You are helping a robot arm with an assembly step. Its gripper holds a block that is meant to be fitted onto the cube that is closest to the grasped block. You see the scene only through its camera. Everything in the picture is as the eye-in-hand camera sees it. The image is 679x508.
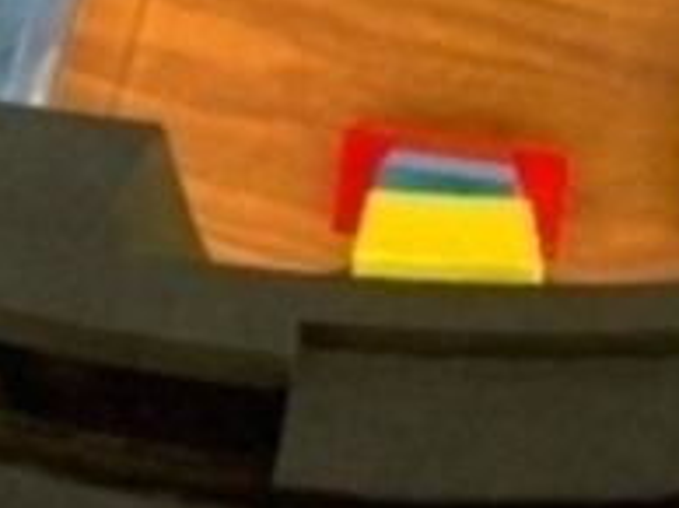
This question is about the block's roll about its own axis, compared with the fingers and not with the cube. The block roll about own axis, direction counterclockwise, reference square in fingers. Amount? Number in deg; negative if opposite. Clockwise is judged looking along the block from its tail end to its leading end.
-1.0
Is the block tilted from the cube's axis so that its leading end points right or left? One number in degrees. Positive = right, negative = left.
-0.3
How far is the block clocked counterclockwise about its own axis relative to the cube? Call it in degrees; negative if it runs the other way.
+4.0
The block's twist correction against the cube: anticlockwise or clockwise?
The twist correction is clockwise.
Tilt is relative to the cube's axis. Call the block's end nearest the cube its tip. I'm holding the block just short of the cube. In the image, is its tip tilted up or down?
Up
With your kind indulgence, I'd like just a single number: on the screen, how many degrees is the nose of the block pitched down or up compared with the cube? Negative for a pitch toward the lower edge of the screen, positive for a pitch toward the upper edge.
+11.9°
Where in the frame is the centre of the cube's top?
[440, 243]
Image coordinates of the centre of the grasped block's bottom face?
[443, 261]
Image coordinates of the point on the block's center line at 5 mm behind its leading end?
[443, 273]
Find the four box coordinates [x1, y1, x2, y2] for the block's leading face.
[360, 188, 530, 328]
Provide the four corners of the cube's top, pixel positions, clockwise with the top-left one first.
[377, 164], [522, 183], [502, 318], [358, 299]
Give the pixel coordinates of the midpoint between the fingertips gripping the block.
[435, 288]
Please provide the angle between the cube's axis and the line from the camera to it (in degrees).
12.6 degrees
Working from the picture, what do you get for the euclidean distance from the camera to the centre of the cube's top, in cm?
18.3 cm
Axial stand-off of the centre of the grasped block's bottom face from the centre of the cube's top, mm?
Hard to tell from nearly end-on: roughly 1 to 21 mm. A look from the side would settle it.
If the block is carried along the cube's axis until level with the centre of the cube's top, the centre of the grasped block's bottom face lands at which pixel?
[444, 251]
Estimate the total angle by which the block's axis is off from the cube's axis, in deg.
11.9 degrees
